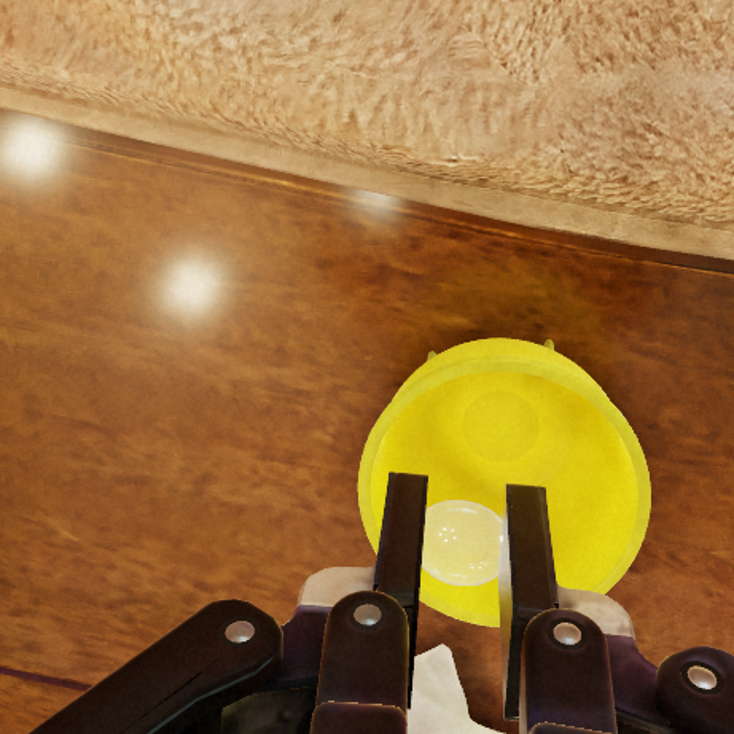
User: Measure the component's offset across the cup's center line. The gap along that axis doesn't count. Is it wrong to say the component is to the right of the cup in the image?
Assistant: Yes
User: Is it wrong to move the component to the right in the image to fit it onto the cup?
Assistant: No
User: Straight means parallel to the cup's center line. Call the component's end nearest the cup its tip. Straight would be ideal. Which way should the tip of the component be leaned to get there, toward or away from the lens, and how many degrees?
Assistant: Away from the lens, 14°
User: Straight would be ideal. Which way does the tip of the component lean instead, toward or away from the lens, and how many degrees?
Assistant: Toward the lens, 14°
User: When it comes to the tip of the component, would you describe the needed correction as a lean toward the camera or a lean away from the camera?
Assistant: Away
